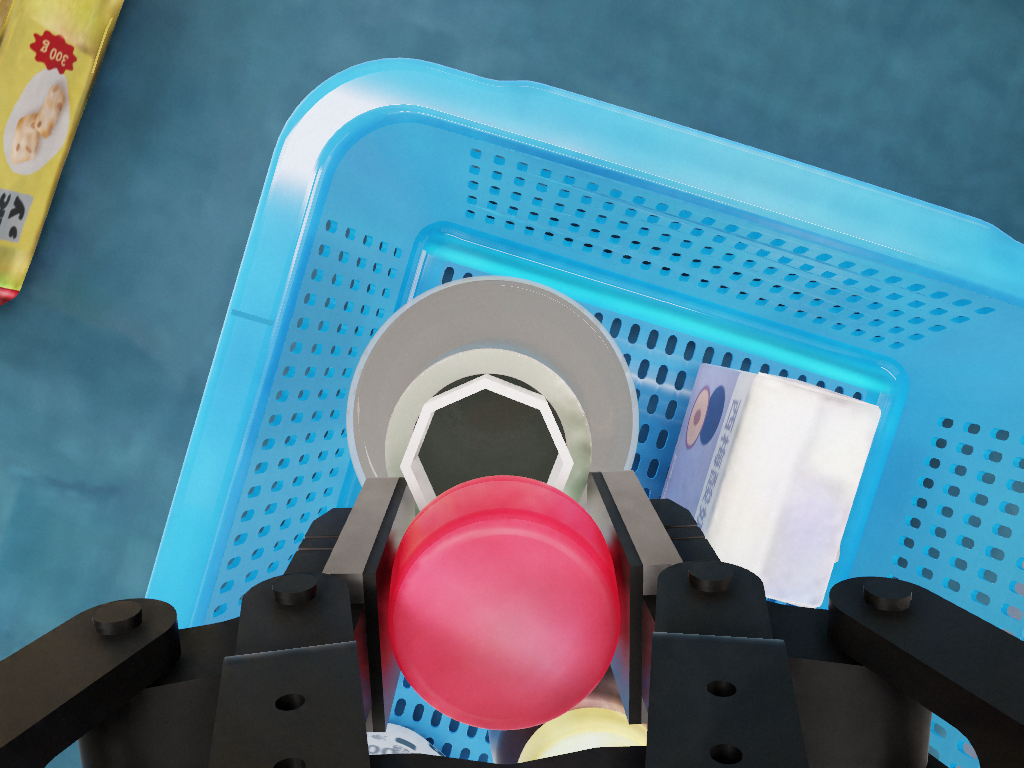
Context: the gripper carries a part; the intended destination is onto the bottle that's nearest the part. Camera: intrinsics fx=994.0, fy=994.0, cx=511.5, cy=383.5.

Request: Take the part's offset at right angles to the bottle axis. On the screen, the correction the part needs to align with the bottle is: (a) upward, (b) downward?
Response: (a) upward
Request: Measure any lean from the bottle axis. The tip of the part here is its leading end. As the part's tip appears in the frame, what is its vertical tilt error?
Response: Tip tilted up
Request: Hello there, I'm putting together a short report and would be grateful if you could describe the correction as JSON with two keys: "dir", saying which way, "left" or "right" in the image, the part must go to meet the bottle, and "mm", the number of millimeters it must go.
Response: {"dir": "left", "mm": 2}
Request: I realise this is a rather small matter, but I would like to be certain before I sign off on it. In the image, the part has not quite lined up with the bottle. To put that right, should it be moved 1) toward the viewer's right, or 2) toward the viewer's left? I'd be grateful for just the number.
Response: 2
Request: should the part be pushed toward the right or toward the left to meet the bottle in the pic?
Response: toward the left
